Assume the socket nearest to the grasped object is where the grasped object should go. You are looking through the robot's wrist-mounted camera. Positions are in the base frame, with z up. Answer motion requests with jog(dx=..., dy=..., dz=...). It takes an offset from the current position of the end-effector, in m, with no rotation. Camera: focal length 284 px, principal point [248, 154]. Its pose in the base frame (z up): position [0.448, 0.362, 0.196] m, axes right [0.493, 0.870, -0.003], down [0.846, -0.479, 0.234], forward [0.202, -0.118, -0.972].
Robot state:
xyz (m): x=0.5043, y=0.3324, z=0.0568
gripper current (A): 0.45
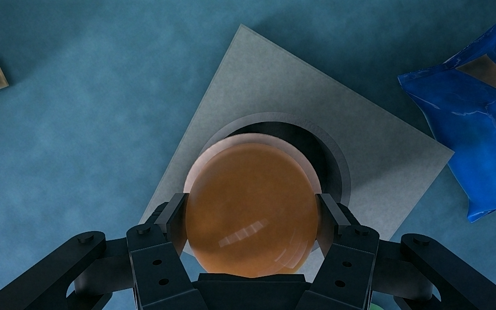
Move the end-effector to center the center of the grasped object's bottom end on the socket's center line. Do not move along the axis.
jog(dx=0.0021, dy=0.0116, dz=0.0000)
